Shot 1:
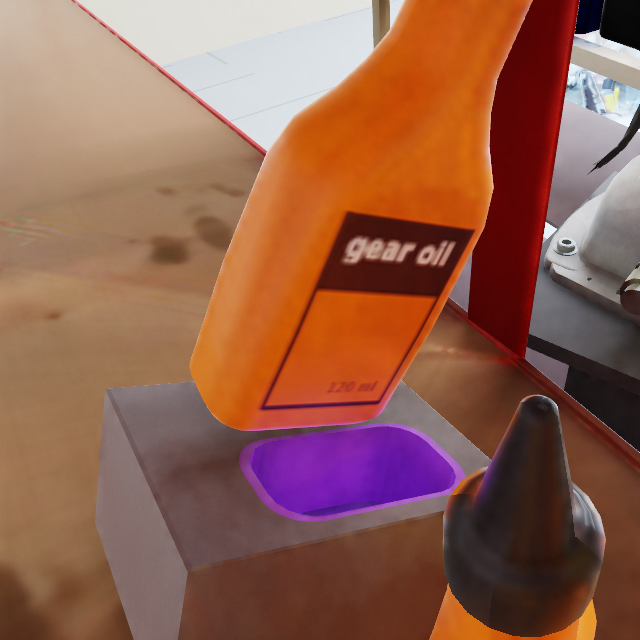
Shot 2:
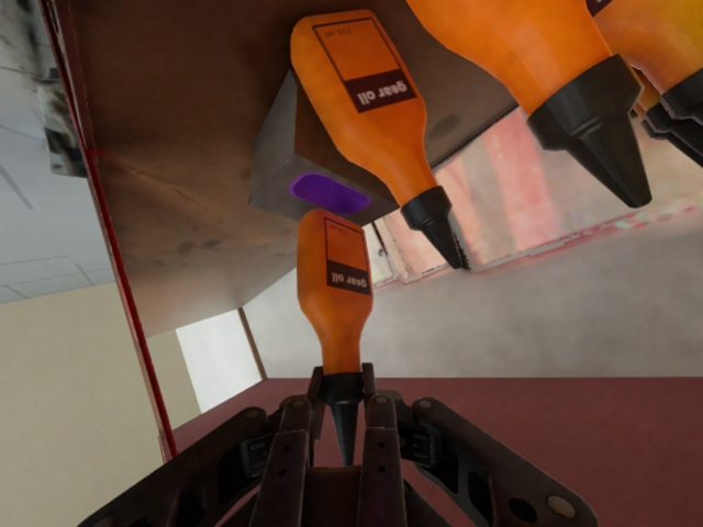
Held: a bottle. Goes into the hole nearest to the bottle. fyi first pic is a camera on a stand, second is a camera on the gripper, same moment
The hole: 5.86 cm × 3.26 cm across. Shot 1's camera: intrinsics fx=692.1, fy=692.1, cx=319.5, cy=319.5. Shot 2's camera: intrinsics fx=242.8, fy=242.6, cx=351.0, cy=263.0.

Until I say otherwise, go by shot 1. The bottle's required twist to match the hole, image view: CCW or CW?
CW
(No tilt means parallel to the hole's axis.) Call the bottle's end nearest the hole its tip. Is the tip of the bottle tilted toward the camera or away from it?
away
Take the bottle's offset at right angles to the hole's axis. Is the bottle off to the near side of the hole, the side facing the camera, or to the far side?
far
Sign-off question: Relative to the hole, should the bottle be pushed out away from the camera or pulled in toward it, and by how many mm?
In toward the camera, 7.4 mm
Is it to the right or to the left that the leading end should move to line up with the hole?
right
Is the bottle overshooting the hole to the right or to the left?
left
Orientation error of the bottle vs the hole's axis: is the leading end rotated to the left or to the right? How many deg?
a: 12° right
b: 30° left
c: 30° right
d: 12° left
d
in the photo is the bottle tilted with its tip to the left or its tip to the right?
left
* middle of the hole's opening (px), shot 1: (355, 466)
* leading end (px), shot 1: (286, 394)
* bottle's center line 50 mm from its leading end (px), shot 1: (355, 245)
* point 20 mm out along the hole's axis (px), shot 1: (371, 404)
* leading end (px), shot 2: (332, 226)
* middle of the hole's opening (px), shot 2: (332, 196)
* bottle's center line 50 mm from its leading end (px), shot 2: (336, 278)
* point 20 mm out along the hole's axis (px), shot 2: (332, 220)
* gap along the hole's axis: 13.2 mm
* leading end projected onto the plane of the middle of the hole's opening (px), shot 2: (332, 212)
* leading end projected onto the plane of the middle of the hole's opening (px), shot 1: (278, 433)
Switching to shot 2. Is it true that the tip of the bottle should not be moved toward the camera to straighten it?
No
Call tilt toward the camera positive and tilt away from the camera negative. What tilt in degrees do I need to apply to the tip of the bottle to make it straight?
+13°
